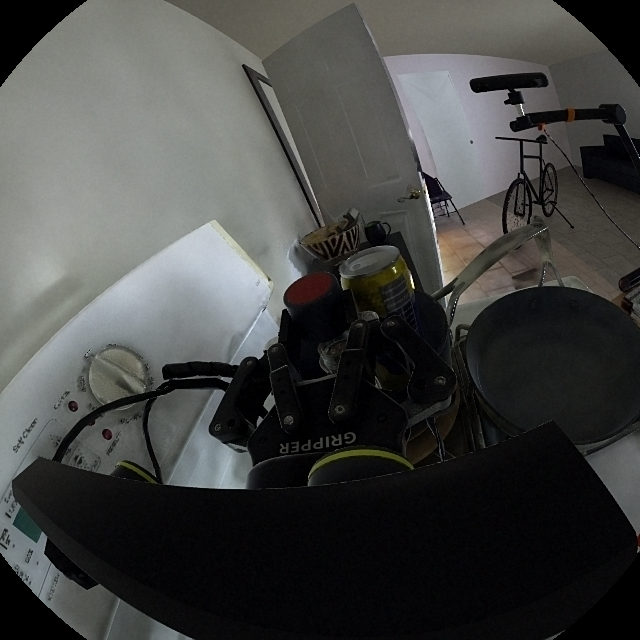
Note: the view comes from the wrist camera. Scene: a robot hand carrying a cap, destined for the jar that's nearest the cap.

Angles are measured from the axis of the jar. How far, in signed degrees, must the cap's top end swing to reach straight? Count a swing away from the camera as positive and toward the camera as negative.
+9°
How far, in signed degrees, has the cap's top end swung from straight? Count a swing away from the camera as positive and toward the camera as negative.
-9°
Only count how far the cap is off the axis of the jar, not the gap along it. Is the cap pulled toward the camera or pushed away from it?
pulled
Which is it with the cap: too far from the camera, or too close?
Too close to the camera, 2.8 mm.
